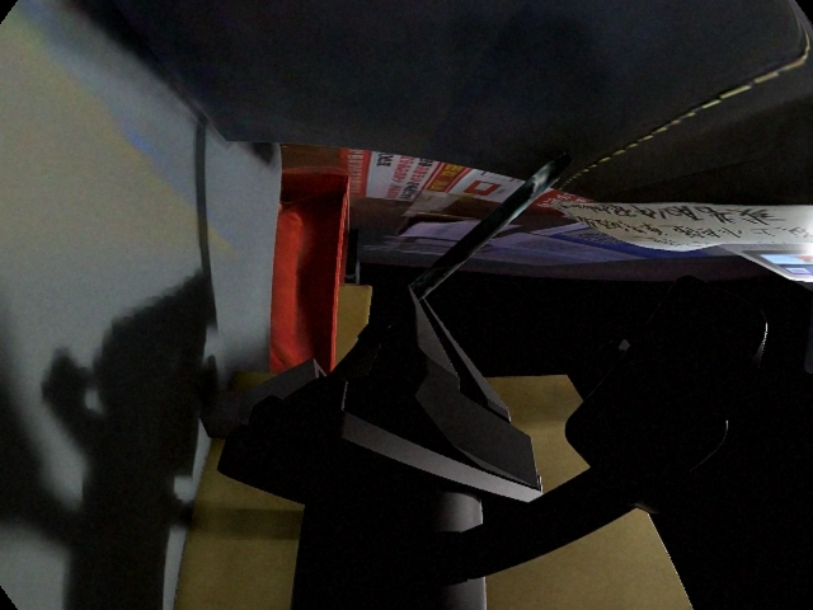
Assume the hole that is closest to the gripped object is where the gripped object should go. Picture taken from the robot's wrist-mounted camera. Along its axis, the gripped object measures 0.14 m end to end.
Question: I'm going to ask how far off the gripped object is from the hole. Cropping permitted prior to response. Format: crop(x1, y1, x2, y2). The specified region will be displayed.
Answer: crop(270, 290, 400, 420)
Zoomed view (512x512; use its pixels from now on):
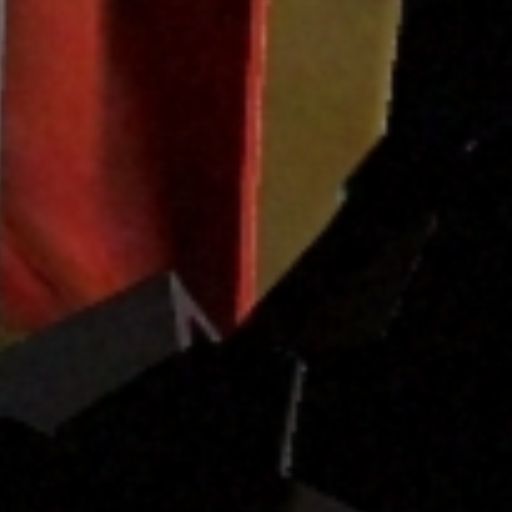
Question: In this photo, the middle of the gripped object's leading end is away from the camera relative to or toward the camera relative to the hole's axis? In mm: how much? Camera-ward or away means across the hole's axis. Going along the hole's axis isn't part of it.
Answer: Unclear from this view: somewhere between 5 mm away and 17 mm away. I'd look again from closer, or from another side.
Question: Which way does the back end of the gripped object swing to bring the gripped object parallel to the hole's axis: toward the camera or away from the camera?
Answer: Away
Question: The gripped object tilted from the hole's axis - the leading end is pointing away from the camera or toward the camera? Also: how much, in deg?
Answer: Away, 24°
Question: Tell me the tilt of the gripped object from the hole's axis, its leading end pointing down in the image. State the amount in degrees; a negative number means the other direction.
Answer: 12
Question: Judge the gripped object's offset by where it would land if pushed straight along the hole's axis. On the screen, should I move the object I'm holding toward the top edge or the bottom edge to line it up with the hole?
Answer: bottom
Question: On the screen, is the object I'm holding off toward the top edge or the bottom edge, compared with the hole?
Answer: top
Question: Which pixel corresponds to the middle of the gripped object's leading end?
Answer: (354, 204)
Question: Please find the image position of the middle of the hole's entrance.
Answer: (207, 352)
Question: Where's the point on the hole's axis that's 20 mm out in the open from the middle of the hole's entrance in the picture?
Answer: (341, 286)
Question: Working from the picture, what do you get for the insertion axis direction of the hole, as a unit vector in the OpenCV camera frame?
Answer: [-0.89, 0.45, -0.07]
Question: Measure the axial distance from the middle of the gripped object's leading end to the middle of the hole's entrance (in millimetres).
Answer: 26 mm
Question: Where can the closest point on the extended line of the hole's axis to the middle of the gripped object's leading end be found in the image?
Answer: (379, 267)
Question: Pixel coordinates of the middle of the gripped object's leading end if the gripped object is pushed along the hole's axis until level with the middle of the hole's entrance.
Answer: (189, 286)
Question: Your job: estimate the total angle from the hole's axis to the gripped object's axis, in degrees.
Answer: 27°
